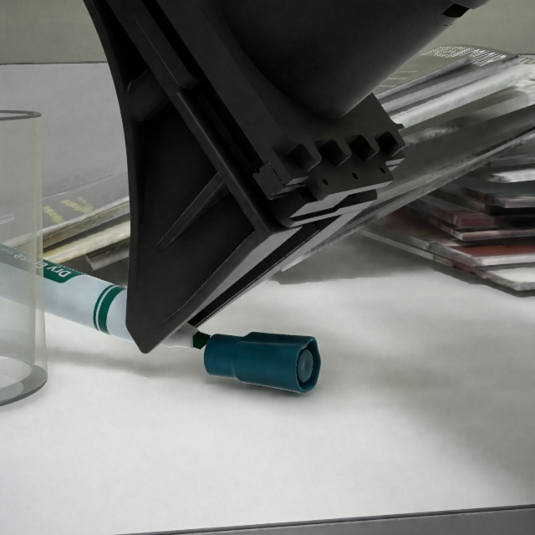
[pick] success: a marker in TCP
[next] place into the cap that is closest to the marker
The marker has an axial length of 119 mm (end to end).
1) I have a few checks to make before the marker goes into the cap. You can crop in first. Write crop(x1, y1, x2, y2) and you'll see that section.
crop(140, 280, 250, 390)
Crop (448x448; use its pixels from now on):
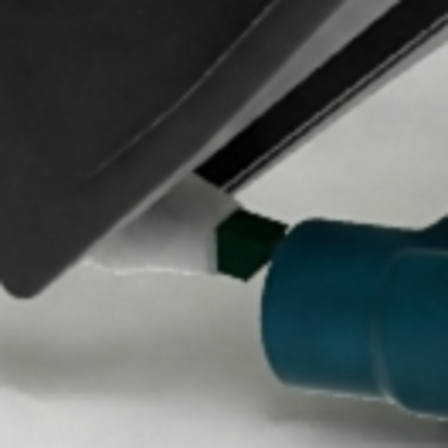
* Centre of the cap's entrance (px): [304, 303]
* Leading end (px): [279, 250]
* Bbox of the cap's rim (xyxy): [263, 228, 344, 379]
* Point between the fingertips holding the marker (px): [36, 220]
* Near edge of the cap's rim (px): [264, 299]
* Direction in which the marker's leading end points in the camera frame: [0.85, 0.27, -0.45]
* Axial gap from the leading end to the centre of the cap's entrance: 0.4 cm
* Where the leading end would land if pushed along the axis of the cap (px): [316, 255]
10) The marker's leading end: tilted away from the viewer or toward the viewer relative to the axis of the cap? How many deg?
Away, 3°
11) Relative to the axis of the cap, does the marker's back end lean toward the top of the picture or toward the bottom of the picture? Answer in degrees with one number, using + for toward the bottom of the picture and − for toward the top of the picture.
-11
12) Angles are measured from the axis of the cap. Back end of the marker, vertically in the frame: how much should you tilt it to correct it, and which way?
11°, down
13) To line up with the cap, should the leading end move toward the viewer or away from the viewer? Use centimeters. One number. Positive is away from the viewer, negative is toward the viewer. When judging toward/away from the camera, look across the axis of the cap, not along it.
-0.1
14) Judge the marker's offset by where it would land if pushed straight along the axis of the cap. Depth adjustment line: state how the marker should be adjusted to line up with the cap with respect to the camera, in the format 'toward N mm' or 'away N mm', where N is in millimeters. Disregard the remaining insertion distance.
toward 1 mm
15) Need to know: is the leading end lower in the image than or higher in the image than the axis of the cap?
Higher
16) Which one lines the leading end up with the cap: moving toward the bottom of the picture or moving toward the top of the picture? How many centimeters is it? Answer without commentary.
Down, 0.4 cm
